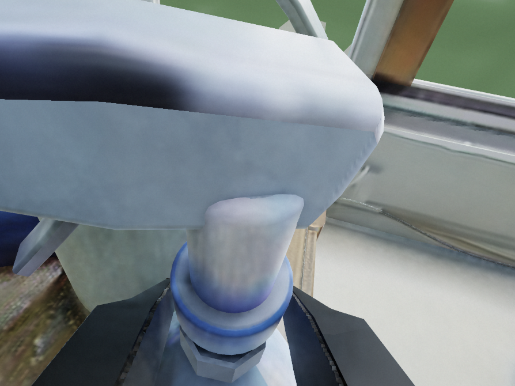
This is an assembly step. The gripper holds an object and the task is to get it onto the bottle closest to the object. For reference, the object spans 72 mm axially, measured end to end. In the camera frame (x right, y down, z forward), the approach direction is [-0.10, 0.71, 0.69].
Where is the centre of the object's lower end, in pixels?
[229, 297]
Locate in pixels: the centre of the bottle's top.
[225, 320]
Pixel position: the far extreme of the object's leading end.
[236, 251]
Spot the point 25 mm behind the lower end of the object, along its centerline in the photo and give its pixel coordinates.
[235, 252]
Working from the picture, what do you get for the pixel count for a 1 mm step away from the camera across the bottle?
3.2
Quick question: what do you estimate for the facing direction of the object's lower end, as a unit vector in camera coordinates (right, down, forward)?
[-0.08, 0.64, 0.76]
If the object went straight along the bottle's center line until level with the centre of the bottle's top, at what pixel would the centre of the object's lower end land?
[228, 303]
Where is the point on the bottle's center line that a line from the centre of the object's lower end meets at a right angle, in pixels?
[226, 314]
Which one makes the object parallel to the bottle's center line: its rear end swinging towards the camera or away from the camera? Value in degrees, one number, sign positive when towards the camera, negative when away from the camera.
-6
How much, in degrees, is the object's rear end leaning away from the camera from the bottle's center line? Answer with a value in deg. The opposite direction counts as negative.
-6
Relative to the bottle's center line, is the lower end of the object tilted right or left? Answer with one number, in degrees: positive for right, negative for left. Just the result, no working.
1
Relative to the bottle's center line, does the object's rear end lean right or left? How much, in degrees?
1 deg left
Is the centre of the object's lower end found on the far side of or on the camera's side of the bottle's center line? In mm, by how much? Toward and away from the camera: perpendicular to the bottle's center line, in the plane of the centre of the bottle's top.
6 mm to the far side
